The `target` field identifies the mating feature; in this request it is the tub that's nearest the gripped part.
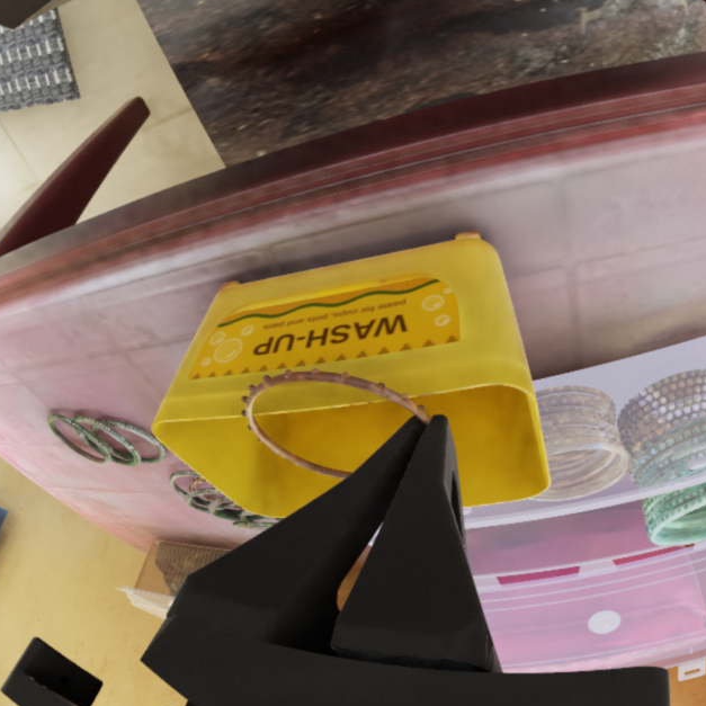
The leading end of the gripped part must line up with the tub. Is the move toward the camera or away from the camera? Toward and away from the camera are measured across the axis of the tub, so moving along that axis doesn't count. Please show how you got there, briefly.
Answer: Leading end at x=341, y=430, tub at x=355, y=471
Gap along the axis ≈ 4.0 mm
Pushed straight in, it lands at x=343, y=418
Its miss has a component of 50.8 px toward the camera
Scale that way ≈ 1.48 px/mm
Offset = 50.8 / 1.48 = 34.3 mm
=> away
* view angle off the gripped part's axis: 60°
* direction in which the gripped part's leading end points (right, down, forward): [0.15, -0.61, 0.78]
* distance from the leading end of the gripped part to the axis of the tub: 34.6 mm
